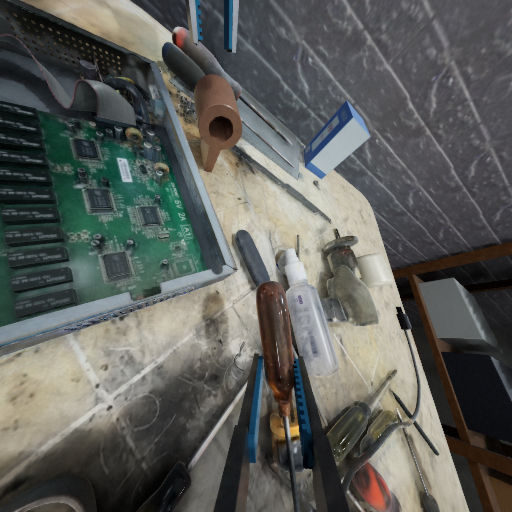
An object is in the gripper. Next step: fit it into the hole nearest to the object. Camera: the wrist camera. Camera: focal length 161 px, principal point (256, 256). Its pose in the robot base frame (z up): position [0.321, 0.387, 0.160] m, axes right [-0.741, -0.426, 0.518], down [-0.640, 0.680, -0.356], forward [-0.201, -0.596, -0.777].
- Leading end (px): (268, 281)
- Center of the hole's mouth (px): (221, 130)
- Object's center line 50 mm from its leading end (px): (276, 348)
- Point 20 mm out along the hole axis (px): (223, 142)
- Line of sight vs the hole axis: 35°
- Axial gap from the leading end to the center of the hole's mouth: 183.5 mm
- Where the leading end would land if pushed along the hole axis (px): (230, 124)
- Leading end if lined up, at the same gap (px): (254, 284)

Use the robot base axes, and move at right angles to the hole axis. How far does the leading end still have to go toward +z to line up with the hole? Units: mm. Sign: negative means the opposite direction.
-9.9

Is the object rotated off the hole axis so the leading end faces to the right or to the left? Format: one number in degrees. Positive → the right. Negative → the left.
7

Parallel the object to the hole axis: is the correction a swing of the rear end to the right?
Yes

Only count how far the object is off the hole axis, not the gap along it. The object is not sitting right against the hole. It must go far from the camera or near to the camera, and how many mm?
Far from the camera, by 3.8 mm.

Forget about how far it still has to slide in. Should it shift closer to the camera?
No

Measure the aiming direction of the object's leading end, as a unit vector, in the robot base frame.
[0.65, -0.75, 0.11]

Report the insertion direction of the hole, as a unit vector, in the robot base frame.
[0.70, -0.71, 0.00]

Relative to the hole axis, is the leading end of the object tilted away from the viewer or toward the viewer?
Toward

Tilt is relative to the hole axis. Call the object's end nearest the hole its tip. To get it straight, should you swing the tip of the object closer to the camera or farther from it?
farther
